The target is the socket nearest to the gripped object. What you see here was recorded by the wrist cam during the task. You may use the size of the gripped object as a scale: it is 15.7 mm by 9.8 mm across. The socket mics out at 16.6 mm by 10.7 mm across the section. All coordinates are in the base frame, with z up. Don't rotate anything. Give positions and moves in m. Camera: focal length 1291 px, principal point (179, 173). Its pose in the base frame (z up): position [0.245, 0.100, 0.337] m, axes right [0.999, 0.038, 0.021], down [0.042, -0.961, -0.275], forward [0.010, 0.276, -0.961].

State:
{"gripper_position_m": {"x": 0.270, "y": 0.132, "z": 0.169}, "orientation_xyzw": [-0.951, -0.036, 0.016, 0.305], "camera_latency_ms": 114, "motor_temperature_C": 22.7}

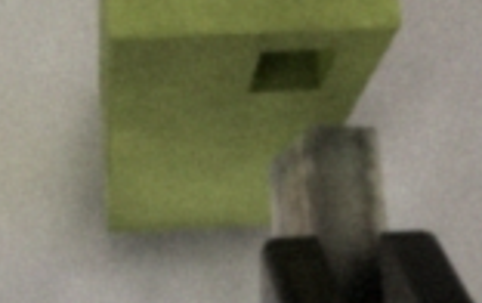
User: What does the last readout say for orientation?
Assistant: [-0.951, -0.036, 0.016, 0.305]
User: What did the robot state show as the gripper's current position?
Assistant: {"x": 0.270, "y": 0.132, "z": 0.169}
